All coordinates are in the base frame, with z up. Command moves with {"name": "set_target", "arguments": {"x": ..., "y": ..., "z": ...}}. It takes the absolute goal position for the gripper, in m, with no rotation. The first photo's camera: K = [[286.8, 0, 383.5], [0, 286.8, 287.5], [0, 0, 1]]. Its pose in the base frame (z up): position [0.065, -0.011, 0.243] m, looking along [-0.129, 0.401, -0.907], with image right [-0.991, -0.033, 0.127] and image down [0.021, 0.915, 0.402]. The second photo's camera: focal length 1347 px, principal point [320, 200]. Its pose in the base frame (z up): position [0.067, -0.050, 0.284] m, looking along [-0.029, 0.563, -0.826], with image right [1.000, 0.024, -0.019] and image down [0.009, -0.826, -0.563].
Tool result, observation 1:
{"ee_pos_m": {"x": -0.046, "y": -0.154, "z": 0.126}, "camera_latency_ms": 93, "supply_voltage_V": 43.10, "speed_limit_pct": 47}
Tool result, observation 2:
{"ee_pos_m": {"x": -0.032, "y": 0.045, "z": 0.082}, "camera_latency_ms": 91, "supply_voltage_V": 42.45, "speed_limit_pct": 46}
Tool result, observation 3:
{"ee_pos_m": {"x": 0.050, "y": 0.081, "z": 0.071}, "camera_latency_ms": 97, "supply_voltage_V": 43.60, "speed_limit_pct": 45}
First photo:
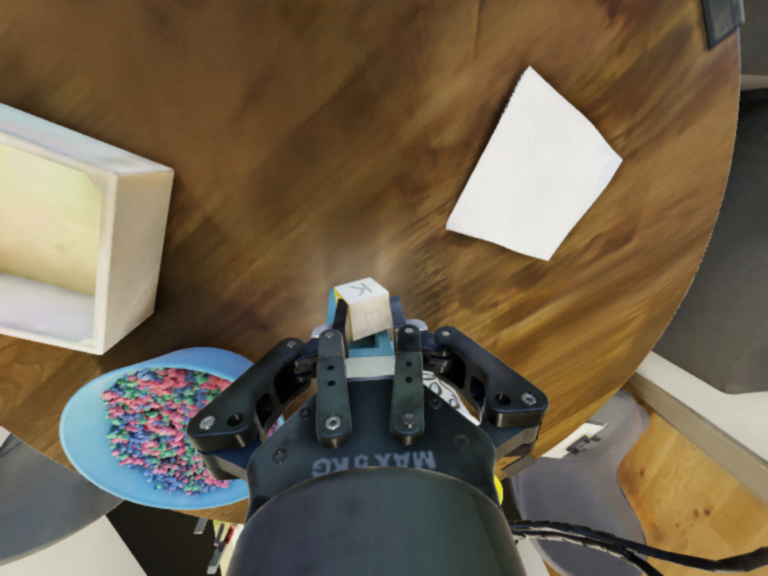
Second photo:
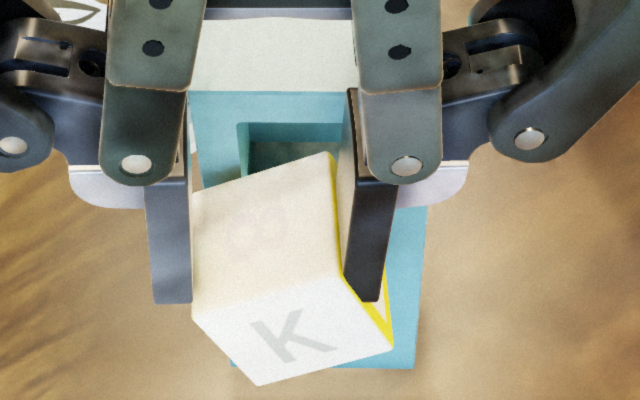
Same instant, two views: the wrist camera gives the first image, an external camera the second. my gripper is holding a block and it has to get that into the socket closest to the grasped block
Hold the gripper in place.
{"name": "set_target", "arguments": {"x": 0.050, "y": 0.081, "z": 0.071}}
